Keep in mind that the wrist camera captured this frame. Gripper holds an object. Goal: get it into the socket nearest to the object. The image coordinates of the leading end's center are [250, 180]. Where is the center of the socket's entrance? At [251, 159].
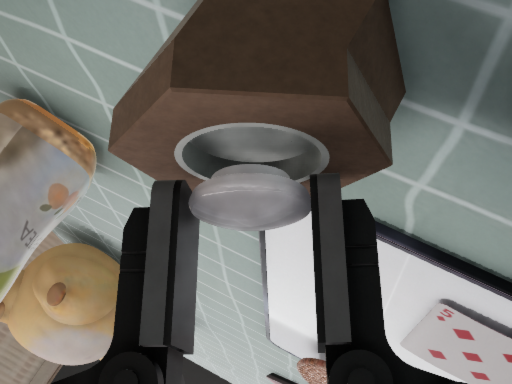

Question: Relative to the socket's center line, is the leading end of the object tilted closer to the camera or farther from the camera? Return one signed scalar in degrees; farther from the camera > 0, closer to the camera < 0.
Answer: 0
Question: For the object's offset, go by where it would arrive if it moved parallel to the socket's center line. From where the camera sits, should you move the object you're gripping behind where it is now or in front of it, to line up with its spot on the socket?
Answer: In front
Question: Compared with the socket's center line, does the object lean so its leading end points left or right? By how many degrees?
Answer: 2 degrees left
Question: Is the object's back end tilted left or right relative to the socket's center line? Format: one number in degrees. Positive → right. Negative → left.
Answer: 2
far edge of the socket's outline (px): [250, 185]
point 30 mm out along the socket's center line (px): [247, 281]
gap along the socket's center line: 5 mm
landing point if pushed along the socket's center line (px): [251, 162]
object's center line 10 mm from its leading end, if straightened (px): [249, 219]
